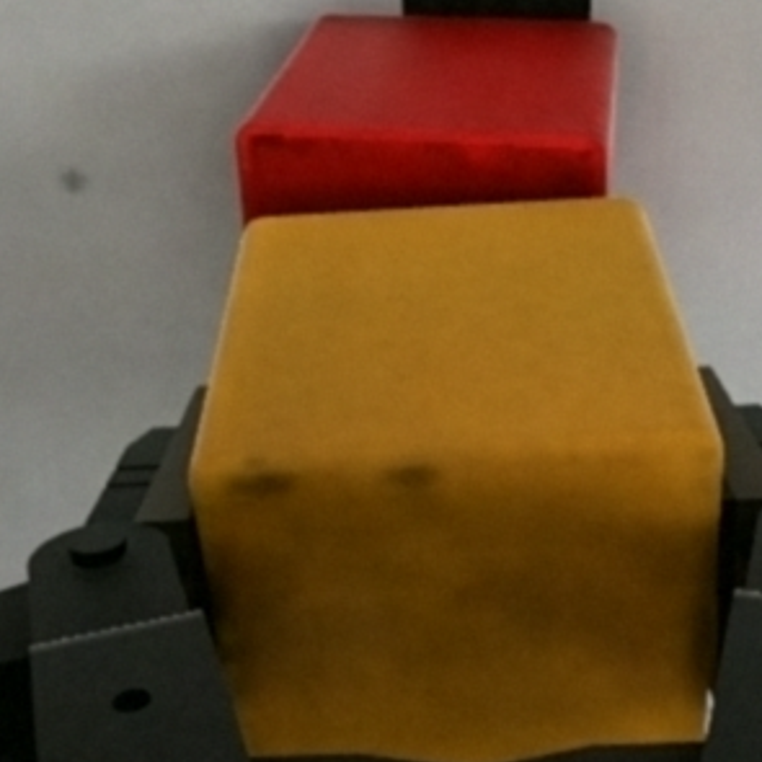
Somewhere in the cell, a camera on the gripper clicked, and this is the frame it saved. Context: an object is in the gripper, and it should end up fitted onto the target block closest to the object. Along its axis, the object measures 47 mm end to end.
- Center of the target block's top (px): [418, 306]
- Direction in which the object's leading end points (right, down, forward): [-0.01, -0.47, 0.88]
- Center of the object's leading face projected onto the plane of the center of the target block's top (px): [457, 339]
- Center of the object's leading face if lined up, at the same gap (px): [411, 329]
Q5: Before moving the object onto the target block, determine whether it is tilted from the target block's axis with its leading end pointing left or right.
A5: Left
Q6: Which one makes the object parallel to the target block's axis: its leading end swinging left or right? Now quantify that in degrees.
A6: 10 degrees right
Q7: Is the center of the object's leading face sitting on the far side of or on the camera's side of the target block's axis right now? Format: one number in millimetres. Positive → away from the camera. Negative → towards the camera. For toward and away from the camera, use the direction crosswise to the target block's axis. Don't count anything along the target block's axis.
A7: 3.3
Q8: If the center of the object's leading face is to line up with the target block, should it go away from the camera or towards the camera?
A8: Towards
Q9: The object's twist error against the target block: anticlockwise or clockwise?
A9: The twist error is anticlockwise.
